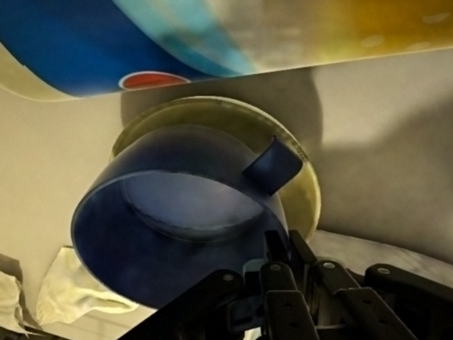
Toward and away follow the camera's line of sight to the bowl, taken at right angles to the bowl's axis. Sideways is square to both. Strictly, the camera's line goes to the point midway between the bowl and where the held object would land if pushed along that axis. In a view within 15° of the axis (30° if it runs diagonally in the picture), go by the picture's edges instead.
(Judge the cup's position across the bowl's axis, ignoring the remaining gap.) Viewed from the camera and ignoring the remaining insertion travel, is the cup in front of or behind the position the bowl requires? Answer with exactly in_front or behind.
in_front
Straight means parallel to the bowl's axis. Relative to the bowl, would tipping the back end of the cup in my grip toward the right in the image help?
No
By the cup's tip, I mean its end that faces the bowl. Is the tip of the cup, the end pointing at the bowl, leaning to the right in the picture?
No
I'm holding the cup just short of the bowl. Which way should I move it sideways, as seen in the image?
Right.
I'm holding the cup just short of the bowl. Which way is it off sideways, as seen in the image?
Left.
